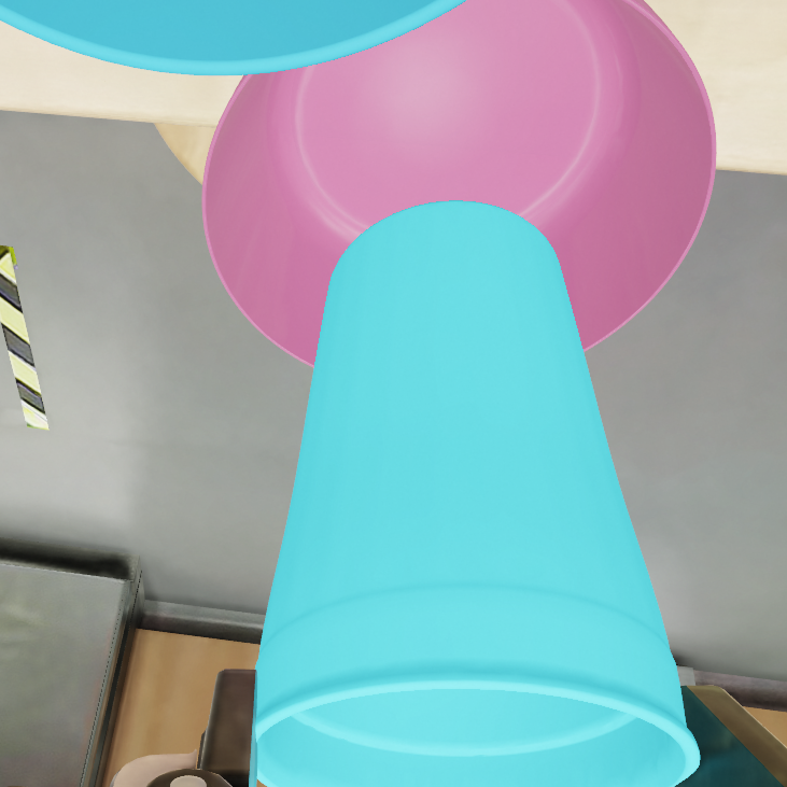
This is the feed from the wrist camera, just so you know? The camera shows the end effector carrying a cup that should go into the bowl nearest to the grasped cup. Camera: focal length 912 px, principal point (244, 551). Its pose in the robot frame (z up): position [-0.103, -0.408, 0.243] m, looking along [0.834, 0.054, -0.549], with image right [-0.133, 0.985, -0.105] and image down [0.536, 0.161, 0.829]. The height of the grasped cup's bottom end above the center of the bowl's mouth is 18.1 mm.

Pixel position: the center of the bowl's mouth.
(444, 223)

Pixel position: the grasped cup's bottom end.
(441, 290)

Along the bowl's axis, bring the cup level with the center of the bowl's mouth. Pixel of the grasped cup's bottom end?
(440, 241)

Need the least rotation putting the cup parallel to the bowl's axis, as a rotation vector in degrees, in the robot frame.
[1, -2, 0]

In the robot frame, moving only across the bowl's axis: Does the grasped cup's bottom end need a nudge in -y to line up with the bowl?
Yes

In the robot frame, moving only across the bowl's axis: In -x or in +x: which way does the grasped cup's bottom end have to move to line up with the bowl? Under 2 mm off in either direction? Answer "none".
-x

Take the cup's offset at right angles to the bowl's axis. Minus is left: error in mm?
-1.0 mm

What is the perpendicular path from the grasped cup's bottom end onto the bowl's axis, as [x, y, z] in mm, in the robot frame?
[-5.3, -0.8, 0.0]

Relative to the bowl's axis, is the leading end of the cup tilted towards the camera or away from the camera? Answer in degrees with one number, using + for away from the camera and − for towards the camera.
-2

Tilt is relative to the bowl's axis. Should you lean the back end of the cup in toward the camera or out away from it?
toward

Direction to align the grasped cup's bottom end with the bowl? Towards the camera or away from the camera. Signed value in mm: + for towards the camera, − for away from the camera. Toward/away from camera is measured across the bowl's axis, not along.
5.2

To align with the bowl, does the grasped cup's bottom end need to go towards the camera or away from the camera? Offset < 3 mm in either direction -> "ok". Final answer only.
Towards

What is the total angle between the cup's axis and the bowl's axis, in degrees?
2°
